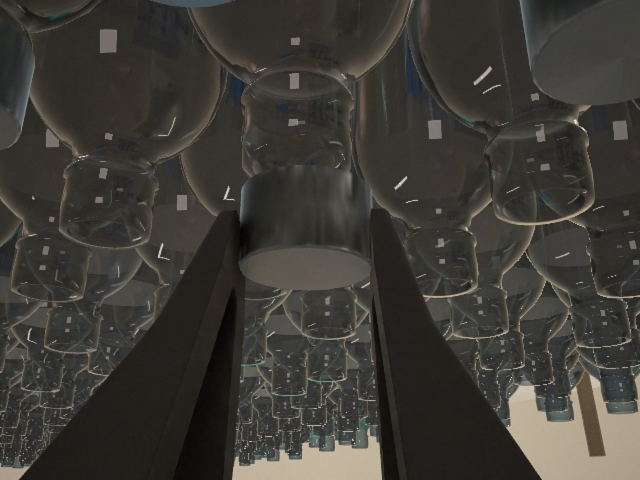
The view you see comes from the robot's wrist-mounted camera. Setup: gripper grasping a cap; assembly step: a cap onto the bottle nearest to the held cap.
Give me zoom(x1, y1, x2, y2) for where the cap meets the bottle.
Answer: zoom(220, 70, 450, 300)
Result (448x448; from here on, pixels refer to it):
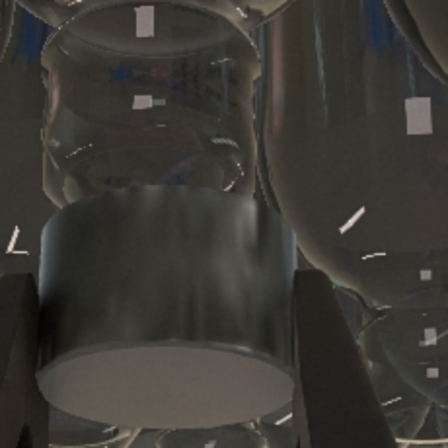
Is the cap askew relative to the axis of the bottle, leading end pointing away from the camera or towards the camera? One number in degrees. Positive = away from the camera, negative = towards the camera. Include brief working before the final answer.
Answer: Leading end at (169, 245)
10 mm back along its center line: (168, 329)
If it were straight, that would be at (168, 329)
The difference has a component of 0.5 px away from the camera
At about 3.56 px/mm, that's 0.5 / 3.56 = 0.1 mm
Its tail end leans asin(0.1 / 10) = 1° that way, so its leading end points towards the camera
=> -1
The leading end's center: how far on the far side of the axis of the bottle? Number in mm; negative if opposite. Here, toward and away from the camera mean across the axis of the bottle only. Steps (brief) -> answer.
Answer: Leading end at (169, 245), bottle at (149, 191)
Gap along the axis ≈ 9.1 mm
Pushed straight on, it lands at (169, 172)
Its miss has a component of 19.1 px towards the camera
Scale that way ≈ 4.28 px/mm
Offset = 19.1 / 4.28 = 4.5 mm
=> -4.5
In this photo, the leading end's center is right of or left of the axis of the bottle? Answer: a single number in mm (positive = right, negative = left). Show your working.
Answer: Leading end at (169, 245), bottle at (149, 191)
Gap along the axis ≈ 9.1 mm
Pushed straight on, it lands at (169, 172)
Its miss has a component of 19.9 px right
Scale that way ≈ 8.75 px/mm
Offset = 19.9 / 8.75 = 2.3 mm
=> +2.3
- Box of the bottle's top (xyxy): [43, 136, 254, 238]
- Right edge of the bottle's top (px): (255, 192)
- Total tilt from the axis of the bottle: 1°
